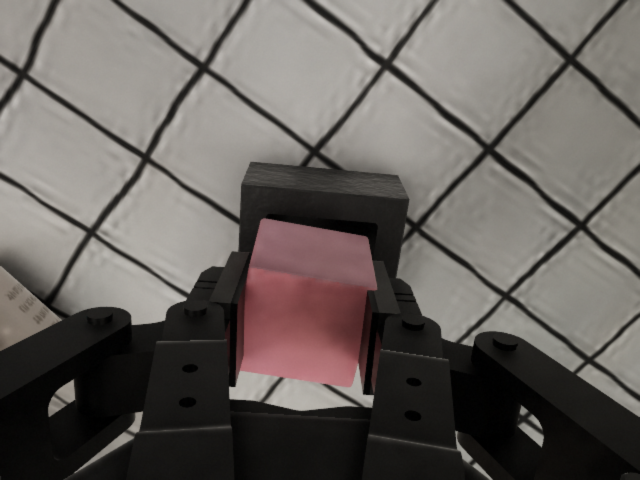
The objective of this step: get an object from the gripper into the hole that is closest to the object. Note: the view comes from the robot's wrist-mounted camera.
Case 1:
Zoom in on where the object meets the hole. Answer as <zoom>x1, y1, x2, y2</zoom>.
<zoom>130, 140, 400, 410</zoom>
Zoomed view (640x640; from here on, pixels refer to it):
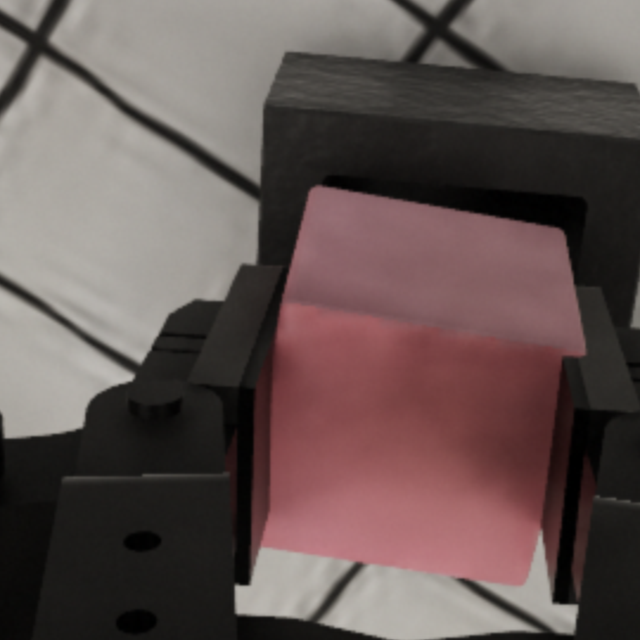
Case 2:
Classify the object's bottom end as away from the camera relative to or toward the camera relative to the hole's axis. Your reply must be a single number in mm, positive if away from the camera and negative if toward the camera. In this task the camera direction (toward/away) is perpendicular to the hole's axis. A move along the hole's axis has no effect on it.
-3.0
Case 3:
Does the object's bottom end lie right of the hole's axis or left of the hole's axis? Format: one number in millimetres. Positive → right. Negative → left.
-3.6
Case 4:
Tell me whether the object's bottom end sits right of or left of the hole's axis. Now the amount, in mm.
3.6 mm left
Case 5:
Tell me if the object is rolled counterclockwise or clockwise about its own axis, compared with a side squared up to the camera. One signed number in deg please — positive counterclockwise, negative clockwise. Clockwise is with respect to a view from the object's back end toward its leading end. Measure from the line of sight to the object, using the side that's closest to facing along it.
-8
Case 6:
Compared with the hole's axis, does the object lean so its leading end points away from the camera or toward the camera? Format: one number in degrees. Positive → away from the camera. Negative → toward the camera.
-2
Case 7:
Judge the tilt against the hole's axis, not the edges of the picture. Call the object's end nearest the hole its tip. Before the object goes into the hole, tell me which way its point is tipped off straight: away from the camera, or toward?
Toward
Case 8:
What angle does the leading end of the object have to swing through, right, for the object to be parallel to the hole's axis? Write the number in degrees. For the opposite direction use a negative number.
0
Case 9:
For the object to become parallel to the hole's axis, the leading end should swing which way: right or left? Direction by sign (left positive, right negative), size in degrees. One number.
0
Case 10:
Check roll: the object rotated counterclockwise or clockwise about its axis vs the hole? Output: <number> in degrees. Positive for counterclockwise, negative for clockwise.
-5
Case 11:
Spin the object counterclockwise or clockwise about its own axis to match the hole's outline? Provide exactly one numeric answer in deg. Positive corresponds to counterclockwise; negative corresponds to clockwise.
5
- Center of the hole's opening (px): (444,302)
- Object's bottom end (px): (417,313)
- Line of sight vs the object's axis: 28°
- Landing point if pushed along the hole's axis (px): (418,282)
